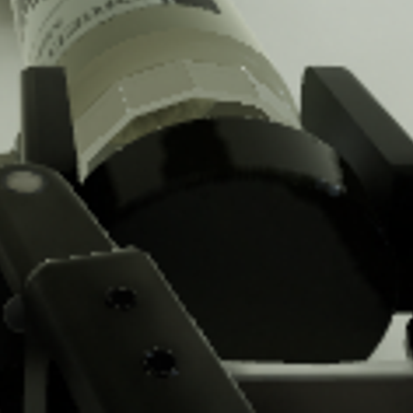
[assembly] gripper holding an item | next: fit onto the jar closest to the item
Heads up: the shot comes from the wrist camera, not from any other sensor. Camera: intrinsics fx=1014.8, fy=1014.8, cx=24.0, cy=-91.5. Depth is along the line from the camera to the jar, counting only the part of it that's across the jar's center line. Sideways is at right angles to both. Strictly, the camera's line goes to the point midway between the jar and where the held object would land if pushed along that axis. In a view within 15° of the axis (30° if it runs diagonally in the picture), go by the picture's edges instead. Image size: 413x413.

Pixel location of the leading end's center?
(213, 244)
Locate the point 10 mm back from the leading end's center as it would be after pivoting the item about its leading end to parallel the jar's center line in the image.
(234, 294)
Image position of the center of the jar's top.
(193, 201)
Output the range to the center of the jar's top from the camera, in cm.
16.1 cm
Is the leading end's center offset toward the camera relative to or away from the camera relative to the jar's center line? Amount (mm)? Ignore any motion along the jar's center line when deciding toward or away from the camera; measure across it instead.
0 mm
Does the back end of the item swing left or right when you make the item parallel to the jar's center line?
Right
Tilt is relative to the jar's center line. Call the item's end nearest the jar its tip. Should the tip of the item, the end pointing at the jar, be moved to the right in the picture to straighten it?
No
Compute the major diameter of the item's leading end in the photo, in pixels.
317 px
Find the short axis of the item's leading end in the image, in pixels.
240 px
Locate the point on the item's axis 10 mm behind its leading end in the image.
(228, 299)
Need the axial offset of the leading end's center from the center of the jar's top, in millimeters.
10 mm
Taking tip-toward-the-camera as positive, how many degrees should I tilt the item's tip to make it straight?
-2 degrees
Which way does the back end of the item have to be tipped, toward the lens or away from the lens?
Toward the lens
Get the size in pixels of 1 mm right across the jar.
6.7
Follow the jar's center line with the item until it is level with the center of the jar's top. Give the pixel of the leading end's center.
(196, 201)
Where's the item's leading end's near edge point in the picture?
(164, 125)
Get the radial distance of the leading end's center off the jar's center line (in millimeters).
0 mm
